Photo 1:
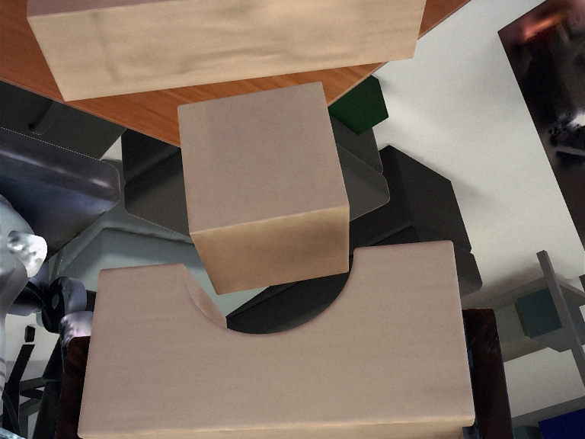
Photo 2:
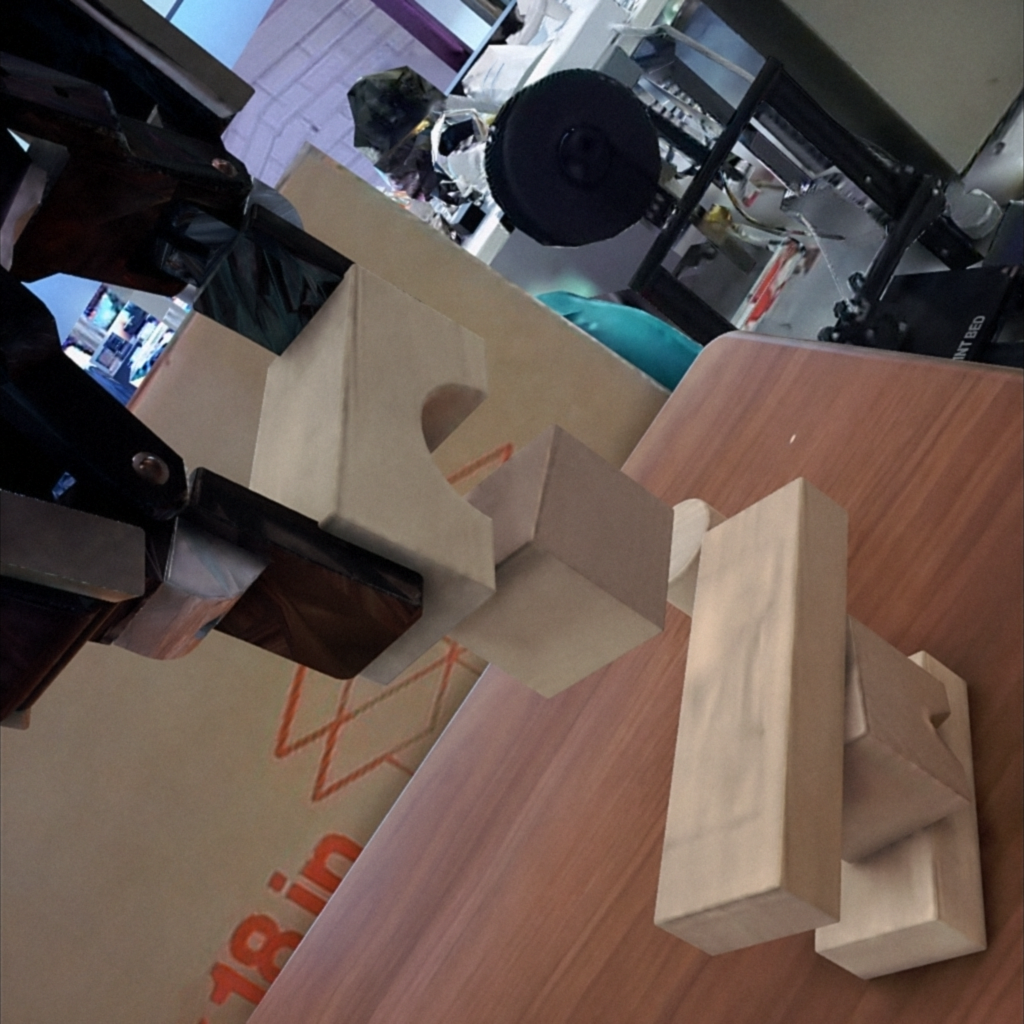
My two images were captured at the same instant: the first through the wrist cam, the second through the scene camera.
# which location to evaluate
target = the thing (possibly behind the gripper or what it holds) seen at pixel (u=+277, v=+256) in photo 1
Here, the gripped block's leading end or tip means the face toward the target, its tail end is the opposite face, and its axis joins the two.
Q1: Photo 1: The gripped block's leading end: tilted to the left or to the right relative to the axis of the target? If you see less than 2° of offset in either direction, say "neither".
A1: Right
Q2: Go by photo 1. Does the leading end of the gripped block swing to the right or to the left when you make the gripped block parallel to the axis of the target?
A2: Left
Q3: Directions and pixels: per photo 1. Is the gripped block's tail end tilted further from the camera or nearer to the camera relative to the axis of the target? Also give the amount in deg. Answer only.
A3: 1° further
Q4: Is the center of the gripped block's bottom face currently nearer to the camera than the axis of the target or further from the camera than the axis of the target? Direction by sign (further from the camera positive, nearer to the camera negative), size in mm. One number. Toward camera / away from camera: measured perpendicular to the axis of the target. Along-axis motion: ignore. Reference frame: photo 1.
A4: -3
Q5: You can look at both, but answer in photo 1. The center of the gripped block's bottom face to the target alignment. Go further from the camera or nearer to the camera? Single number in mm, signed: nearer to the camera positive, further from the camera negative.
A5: -3
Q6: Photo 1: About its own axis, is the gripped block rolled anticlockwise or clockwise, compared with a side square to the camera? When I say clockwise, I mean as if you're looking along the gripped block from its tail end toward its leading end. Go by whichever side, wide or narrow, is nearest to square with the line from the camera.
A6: Anticlockwise
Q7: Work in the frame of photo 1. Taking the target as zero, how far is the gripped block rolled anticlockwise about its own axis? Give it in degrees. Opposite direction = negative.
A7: 7
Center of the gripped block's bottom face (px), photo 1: (284, 285)
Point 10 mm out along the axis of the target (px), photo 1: (284, 303)
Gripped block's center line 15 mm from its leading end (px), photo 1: (284, 365)
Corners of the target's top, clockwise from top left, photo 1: (187, 234), (351, 205), (350, 274), (215, 297)
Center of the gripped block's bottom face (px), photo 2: (439, 503)
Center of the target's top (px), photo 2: (487, 520)
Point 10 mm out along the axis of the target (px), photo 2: (440, 489)
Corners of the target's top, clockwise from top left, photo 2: (451, 503), (554, 417), (530, 540), (419, 623)
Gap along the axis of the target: 8 mm
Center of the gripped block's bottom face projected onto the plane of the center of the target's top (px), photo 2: (475, 527)
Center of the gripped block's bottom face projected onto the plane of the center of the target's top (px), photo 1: (278, 248)
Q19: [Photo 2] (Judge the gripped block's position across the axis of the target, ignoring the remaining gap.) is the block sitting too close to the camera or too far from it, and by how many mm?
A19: too far from the camera, 3 mm
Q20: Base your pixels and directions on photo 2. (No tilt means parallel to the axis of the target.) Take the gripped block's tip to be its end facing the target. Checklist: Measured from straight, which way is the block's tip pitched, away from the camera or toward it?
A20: The tip is pitched 7° away from the camera.
